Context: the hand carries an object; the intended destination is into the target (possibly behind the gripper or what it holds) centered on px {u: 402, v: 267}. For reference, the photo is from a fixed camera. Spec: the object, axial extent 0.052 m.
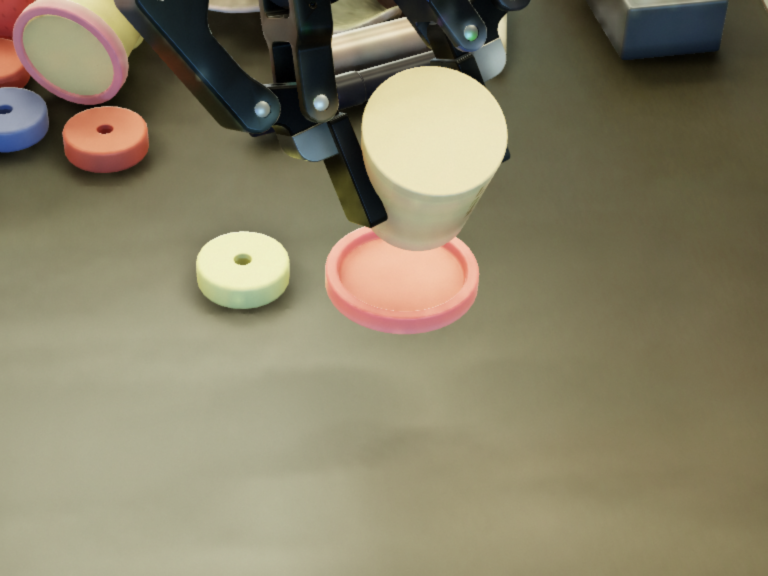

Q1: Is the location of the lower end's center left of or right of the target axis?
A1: Right
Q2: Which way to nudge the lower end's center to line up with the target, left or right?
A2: Left
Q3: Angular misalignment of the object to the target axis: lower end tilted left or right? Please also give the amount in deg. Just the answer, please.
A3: Left, 6°
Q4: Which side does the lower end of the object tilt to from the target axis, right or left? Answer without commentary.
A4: Left
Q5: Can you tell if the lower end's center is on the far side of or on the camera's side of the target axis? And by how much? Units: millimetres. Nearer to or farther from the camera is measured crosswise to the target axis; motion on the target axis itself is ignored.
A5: Far side, 1.6 mm
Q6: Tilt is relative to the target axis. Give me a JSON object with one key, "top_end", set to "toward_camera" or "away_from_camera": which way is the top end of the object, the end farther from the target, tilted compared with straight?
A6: {"top_end": "toward_camera"}
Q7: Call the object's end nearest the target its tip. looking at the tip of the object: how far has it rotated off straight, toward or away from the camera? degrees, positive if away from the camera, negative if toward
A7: +27°
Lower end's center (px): (414, 201)
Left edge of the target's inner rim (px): (337, 264)
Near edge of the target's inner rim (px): (399, 310)
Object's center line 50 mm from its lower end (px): (434, 133)
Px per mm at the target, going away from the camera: 1.8
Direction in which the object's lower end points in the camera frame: [-0.11, 0.38, 0.92]
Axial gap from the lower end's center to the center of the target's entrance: 28.1 mm
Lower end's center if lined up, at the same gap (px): (405, 204)
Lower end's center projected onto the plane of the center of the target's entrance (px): (411, 265)
